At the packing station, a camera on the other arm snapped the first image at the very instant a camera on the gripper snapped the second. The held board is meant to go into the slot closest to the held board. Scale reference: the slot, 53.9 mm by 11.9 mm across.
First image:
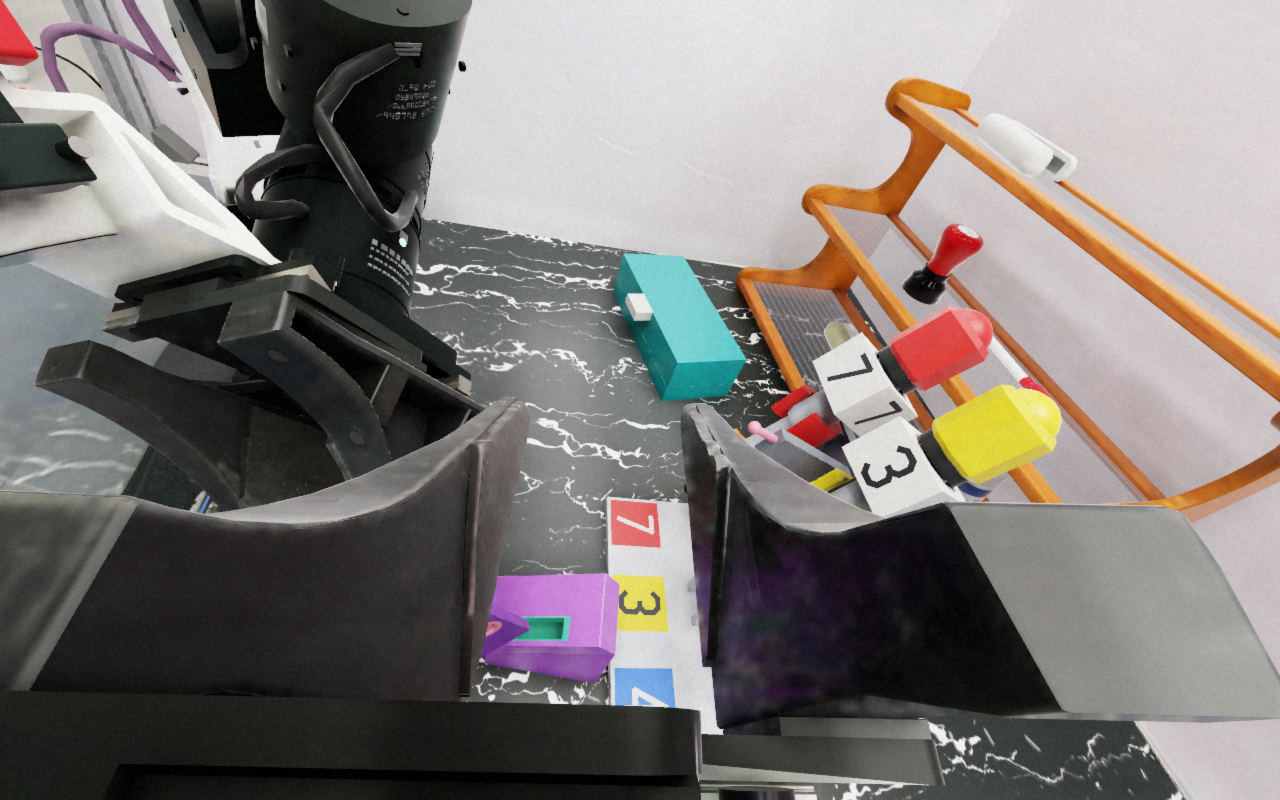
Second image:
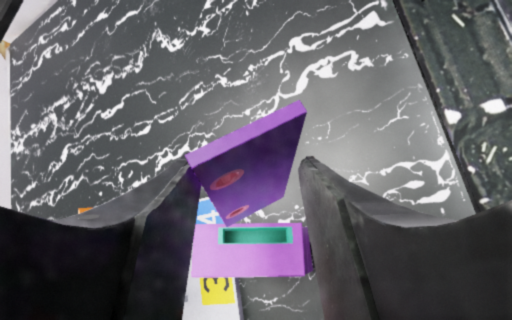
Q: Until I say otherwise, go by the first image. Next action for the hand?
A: Twist the held board 28° clockwise, as seen from its rear end. Move the held board 14.3 mm up in the image and 4.5 mm away from the camera. Then push it straight in.
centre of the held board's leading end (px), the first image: (490, 646)
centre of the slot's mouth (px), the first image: (522, 628)
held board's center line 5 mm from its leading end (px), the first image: (485, 645)
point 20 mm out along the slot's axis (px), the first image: (507, 622)
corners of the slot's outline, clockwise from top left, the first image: (485, 618), (564, 617), (561, 639), (481, 638)
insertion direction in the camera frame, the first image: [0.26, 0.54, 0.80]
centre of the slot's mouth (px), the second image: (255, 235)
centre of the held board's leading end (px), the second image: (253, 208)
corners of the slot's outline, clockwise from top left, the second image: (223, 228), (287, 227), (288, 242), (222, 243)
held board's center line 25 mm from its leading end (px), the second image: (253, 200)
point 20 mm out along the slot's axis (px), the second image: (255, 231)
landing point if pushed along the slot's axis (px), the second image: (254, 217)
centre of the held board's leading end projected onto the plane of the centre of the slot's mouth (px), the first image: (519, 655)
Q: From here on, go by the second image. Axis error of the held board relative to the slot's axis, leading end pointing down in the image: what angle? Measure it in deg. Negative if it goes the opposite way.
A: 0
